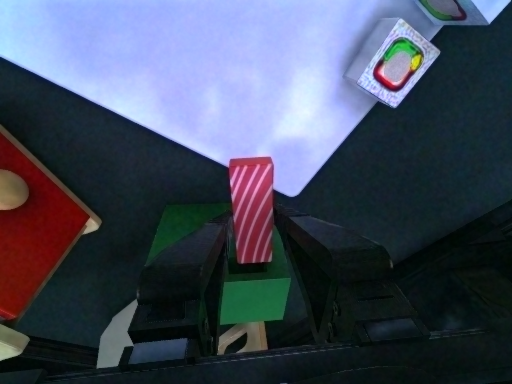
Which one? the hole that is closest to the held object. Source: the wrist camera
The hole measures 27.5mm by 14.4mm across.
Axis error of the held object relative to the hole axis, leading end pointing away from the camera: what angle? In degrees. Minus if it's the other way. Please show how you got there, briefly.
If it were straight, the held object would be seen about 39° from end-on
It's seen about 43° from end-on
Its rear end leans 43 - 39 = 4° farther from the camera, so its leading end points closer to the camera
So: -4
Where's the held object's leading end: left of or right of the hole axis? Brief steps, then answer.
Leading end at [254, 257], hole at [247, 264]
Gap along the axis ≈ 3.9 mm
Pushed straight in, it lands at [254, 260]
Its miss has a component of 7.0 px right
Scale that way ≈ 1.38 px/mm
Offset = 7.0 / 1.38 = 5.1 mm
So: right
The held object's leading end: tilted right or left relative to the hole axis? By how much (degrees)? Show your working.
Leading end at [254, 257]
50 mm back along its center line: [252, 198]
If it were straight, that would be at [257, 202]
The difference has a component of 5.3 px left
At about 1.66 px/mm, that's 5.3 / 1.66 = 3.2 mm
Its rear end leans asin(3.2 / 50) = 4° that way, so its leading end points right
So: right, 4 degrees
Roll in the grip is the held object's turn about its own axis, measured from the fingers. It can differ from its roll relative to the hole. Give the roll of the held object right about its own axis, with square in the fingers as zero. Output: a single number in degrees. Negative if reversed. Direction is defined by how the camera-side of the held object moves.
-1
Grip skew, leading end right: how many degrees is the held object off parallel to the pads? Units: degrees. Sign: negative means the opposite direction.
0
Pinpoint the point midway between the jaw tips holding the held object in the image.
[252, 211]
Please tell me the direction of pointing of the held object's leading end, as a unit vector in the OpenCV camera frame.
[0.03, 0.86, 0.51]
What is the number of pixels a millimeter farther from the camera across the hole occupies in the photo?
1.2
